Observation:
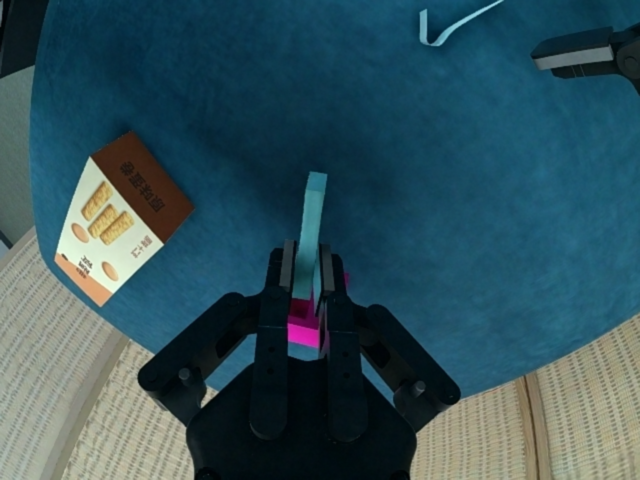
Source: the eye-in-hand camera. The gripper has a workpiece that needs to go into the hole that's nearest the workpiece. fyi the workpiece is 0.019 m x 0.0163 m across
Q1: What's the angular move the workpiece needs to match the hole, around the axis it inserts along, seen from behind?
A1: 5.4 degrees clockwise
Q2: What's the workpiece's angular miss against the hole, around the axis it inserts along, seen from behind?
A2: 5.4 degrees counterclockwise
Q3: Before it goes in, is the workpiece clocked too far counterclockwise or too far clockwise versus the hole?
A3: counterclockwise
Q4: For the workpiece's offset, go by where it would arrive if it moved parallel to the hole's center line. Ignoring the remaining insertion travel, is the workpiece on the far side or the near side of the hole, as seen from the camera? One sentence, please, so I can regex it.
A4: It is on the near side.
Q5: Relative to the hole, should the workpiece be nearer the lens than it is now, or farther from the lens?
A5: Farther
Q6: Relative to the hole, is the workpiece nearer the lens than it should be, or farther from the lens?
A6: Nearer
